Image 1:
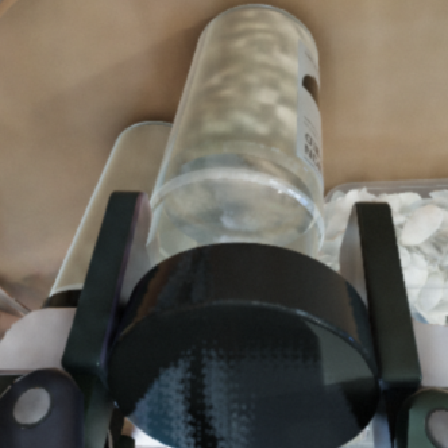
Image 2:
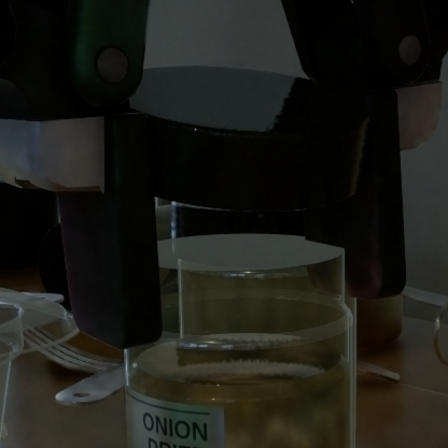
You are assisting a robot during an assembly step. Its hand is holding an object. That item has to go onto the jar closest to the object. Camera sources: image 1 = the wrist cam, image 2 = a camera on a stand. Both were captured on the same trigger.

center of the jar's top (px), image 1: (228, 279)
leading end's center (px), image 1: (247, 333)
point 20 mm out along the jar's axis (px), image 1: (215, 371)
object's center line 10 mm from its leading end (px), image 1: (242, 383)
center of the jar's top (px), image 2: (236, 249)
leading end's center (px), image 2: (231, 168)
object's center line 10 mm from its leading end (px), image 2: (236, 110)
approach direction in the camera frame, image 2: [0.01, 0.97, 0.25]
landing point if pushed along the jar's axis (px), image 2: (233, 258)
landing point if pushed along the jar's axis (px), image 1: (254, 260)
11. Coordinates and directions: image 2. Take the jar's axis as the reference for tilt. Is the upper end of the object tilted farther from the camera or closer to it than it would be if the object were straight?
closer
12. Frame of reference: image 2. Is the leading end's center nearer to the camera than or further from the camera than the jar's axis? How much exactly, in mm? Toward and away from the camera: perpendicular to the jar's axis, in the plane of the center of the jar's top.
9.8 mm nearer
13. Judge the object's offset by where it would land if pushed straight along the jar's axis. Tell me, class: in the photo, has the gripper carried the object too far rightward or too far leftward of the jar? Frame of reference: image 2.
It has carried it too far leftward.
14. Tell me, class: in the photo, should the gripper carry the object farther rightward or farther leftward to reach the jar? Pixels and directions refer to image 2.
It should carry it farther rightward.
